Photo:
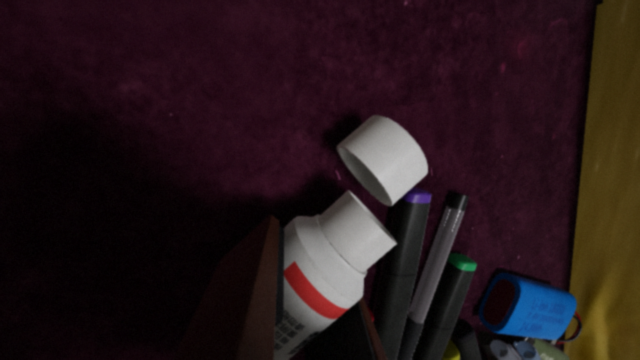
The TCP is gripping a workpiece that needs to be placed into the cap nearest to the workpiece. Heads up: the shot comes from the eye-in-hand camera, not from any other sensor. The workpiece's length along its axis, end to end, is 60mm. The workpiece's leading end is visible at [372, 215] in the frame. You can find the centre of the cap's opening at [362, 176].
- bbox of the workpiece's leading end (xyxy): [348, 189, 397, 243]
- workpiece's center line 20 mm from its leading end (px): [330, 252]
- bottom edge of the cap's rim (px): [388, 203]
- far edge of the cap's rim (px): [359, 181]
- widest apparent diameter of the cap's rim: 74 px
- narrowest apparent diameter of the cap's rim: 15 px
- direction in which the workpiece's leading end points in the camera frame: [0.73, -0.68, -0.11]
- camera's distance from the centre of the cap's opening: 9.4 cm
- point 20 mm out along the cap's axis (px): [323, 210]
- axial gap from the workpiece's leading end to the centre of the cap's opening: 7.9 mm
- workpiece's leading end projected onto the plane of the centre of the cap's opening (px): [388, 201]
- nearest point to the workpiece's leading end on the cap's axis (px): [347, 189]
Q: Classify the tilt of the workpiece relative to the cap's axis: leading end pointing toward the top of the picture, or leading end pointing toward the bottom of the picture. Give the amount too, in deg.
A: up, 0.7°
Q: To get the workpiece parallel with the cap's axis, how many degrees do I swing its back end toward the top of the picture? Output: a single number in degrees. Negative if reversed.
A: +0.7
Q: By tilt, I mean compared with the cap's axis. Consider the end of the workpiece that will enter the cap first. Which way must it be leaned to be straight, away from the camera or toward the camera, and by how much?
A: Away from the camera, 9.9°
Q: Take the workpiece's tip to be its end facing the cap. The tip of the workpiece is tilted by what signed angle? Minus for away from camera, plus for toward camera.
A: +9.9°
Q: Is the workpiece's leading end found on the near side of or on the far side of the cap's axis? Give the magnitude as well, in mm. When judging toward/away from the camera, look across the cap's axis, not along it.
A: near side, 3.5 mm
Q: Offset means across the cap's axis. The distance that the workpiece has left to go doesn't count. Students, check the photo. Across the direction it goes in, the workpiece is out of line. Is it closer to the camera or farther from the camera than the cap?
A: Closer
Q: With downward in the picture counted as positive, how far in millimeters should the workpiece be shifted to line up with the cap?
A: -12.9 mm
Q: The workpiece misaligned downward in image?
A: Yes
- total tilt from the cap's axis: 9.9°
